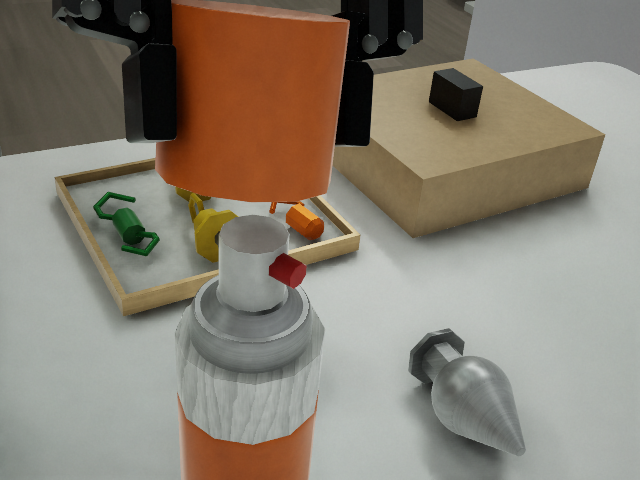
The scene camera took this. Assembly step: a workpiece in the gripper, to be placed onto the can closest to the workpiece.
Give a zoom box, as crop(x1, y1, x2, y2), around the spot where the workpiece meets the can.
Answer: crop(20, 0, 410, 390)
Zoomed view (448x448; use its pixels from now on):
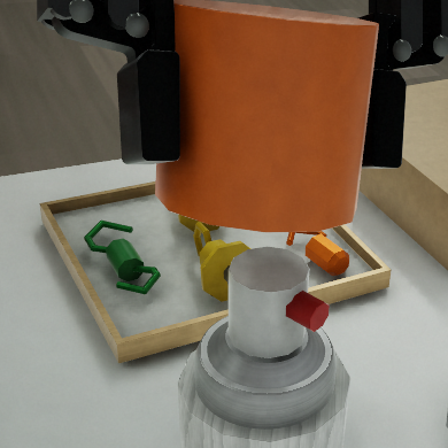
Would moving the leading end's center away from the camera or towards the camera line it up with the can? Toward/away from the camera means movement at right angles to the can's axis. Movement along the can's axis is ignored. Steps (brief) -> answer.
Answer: Leading end at (257, 203), can at (269, 268)
Gap along the axis ≈ 18.1 mm
Pushed straight on, it lands at (256, 271)
Its miss has a component of 4.2 px towards the camera
Scale that way ≈ 2.51 px/mm
Offset = 4.2 / 2.51 = 1.7 mm
Answer: away
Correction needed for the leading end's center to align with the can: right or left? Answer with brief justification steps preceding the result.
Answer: Leading end at (257, 203), can at (269, 268)
Gap along the axis ≈ 18.1 mm
Pushed straight on, it lands at (256, 271)
Its miss has a component of 12.8 px left
Scale that way ≈ 4.4 px/mm
Offset = 12.8 / 4.4 = 2.9 mm
Answer: right
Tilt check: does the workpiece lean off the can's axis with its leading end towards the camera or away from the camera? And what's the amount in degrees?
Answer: towards, 16 degrees
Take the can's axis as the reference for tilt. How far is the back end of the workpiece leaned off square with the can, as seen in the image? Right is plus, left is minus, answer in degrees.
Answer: 3°
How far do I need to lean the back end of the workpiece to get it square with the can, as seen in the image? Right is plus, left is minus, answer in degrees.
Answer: -3°
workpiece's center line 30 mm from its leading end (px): (269, 61)
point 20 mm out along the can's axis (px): (271, 192)
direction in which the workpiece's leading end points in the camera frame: [-0.11, 0.94, 0.32]
